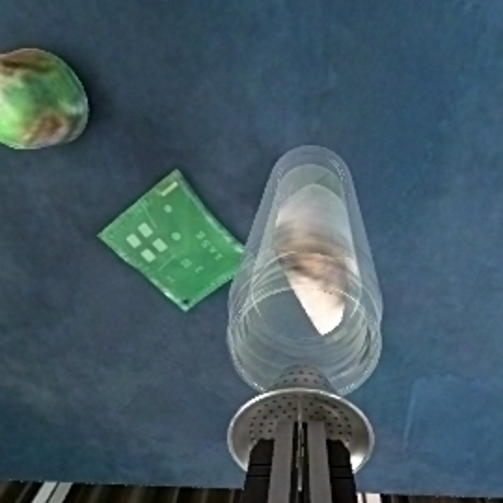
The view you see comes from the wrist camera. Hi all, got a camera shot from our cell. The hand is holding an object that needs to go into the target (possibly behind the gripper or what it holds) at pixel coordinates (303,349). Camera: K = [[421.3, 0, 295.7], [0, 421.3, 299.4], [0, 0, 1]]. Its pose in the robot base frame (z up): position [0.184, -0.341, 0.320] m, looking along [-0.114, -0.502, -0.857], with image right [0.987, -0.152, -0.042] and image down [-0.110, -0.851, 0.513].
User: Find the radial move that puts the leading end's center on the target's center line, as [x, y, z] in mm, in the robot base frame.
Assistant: [2.9, 15.3, 0.0]
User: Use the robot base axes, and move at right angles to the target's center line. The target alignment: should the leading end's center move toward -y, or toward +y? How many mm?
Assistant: +y, 15 mm
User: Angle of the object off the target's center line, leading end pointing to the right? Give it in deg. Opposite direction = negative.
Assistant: -1
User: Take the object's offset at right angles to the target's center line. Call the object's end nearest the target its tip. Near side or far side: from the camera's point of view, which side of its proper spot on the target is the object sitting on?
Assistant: Far side
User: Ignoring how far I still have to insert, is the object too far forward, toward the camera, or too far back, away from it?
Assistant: It's too far back.
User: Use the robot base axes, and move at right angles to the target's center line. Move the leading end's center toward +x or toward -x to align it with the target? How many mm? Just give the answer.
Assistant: +x, 3 mm
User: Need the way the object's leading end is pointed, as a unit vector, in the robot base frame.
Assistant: [-0.02, 0.00, -1.00]
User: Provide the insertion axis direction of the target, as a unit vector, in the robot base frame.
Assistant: [0.00, 0.00, -1.00]
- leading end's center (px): [301, 385]
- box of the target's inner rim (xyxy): [235, 289, 372, 399]
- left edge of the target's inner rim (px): [234, 345]
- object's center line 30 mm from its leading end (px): [300, 451]
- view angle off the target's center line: 38 degrees
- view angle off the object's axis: 42 degrees
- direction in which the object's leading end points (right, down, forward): [0.02, -0.51, 0.86]
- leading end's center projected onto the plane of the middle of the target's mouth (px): [301, 382]
